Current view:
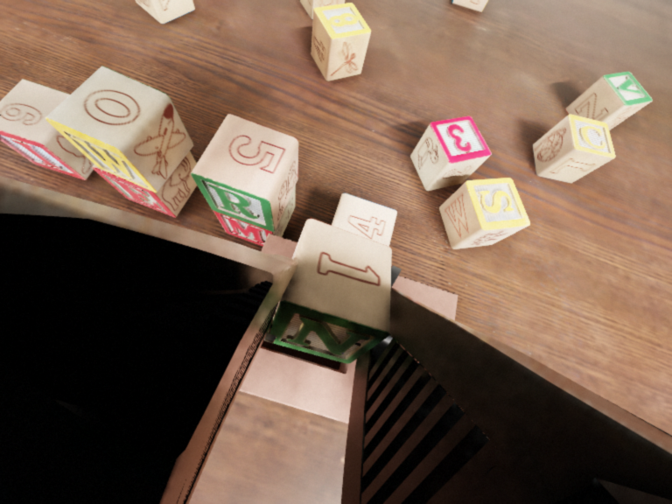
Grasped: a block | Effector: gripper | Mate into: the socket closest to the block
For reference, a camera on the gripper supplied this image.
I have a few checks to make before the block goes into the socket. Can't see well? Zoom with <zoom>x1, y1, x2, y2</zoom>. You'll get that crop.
<zoom>210, 200, 410, 400</zoom>
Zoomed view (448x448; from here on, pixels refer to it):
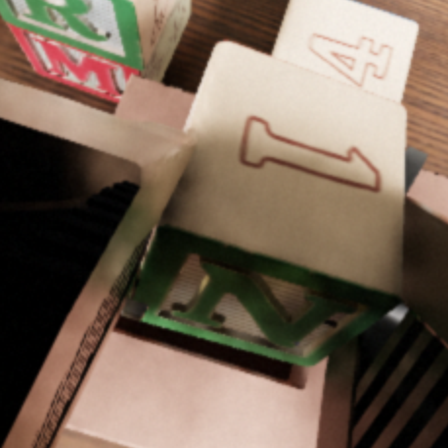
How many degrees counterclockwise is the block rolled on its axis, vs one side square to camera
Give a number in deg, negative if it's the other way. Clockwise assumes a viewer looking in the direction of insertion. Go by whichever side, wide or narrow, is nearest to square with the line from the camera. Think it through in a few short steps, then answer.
Across its lower end, its midline runs from (151, 224) to (322, 277)
Square to the camera, that would run from (165, 199) to (313, 305)
So it's rolled about 20° counterclockwise
Final answer: 20
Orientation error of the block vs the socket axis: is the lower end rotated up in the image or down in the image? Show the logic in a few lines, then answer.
Lower end at (238, 251)
20 mm back along its center line: (279, 192)
If it were straight, that would be at (250, 234)
The difference has a component of 44.3 px up in the image
At about 7.45 px/mm, that's 44.3 / 7.45 = 5.9 mm
Its back end leans asin(5.9 / 20) = 17° that way, so its lower end points down in the image
Final answer: down
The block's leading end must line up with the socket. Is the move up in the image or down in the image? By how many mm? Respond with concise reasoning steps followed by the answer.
Lower end at (238, 251), socket at (235, 253)
Gap along the axis ≈ 8.1 mm
Pushed straight in, it lands at (235, 257)
Its miss has a component of 3.5 px down in the image
Scale that way ≈ 5.87 px/mm
Offset = 3.5 / 5.87 = 0.6 mm
Final answer: 0.6 mm up
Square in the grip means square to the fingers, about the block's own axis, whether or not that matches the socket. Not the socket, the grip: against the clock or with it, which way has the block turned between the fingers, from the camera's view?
against
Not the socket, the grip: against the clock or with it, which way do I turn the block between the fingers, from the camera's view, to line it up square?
with
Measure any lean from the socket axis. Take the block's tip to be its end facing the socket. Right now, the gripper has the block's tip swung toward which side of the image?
Left
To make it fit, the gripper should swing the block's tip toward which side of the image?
Right
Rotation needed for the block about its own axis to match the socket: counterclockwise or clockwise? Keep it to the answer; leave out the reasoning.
clockwise
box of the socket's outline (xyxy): [100, 129, 355, 391]
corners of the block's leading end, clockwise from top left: (176, 149), (330, 201), (311, 369), (121, 316)
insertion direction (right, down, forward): [-0.14, 0.32, 0.94]
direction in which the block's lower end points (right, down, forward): [-0.33, 0.57, 0.75]
